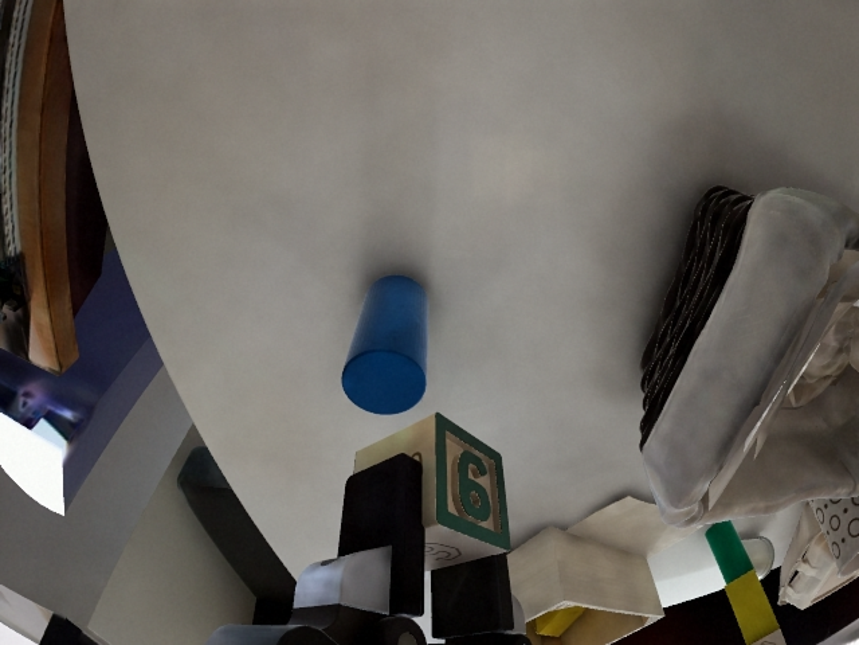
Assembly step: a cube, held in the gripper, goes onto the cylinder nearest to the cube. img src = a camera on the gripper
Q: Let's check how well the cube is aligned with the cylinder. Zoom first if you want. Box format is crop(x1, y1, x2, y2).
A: crop(260, 230, 610, 580)
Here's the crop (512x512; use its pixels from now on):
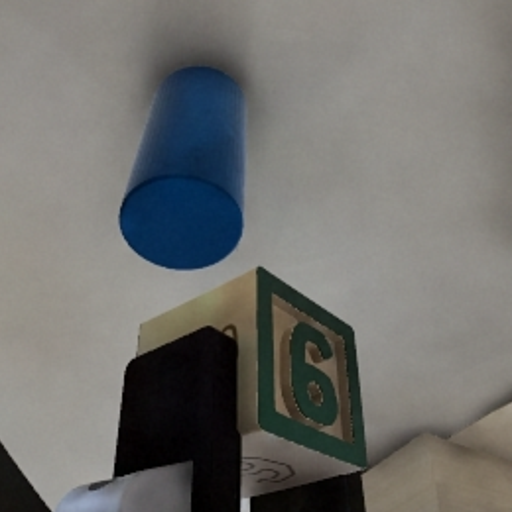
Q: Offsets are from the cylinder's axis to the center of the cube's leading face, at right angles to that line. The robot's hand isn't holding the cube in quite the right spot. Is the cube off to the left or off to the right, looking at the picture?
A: It's off to the right.
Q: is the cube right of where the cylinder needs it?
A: yes
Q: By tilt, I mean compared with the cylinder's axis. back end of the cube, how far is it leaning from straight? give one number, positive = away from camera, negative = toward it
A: +12°
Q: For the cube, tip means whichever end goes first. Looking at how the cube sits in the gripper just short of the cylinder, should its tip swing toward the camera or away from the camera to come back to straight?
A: Its tip should swing 12° away from the camera.
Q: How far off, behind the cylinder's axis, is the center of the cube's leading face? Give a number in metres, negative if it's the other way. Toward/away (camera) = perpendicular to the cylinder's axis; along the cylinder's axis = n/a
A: 0.0003
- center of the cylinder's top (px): [180, 227]
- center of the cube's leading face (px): [247, 326]
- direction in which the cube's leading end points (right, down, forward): [0.00, -0.67, 0.74]
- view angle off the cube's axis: 59°
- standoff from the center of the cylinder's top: 0.0295 m
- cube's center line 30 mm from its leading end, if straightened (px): [247, 455]
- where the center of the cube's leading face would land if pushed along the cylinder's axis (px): [248, 233]
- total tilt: 12°
